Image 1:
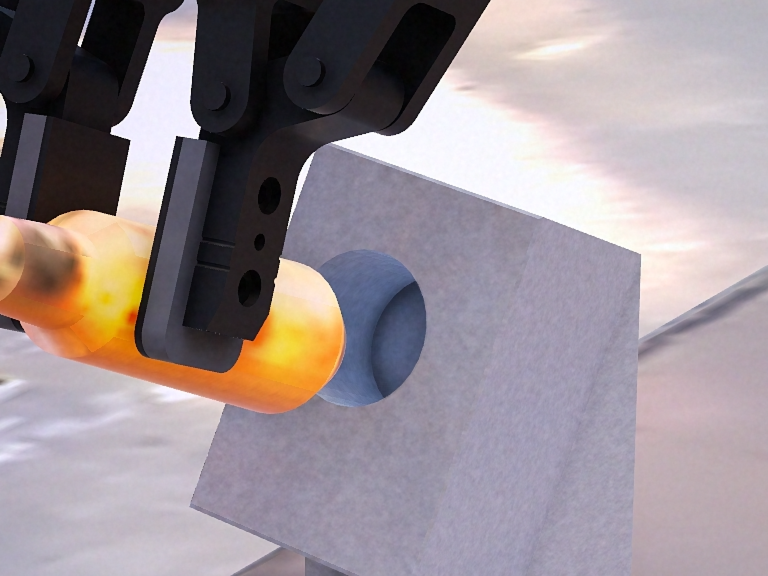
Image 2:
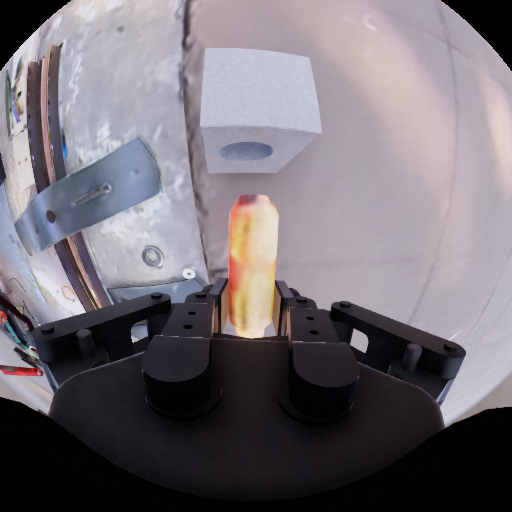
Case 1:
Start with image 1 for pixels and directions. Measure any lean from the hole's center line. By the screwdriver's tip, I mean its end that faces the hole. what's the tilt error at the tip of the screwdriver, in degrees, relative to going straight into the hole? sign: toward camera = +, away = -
+4°
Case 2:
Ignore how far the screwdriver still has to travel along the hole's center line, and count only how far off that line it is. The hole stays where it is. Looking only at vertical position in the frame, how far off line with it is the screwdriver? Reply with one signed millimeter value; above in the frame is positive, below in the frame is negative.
-5.5 mm
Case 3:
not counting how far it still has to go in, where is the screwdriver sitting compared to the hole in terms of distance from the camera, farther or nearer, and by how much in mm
nearer, 4.1 mm
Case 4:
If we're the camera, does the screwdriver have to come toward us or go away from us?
away from us
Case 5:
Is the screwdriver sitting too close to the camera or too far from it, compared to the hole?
Too close
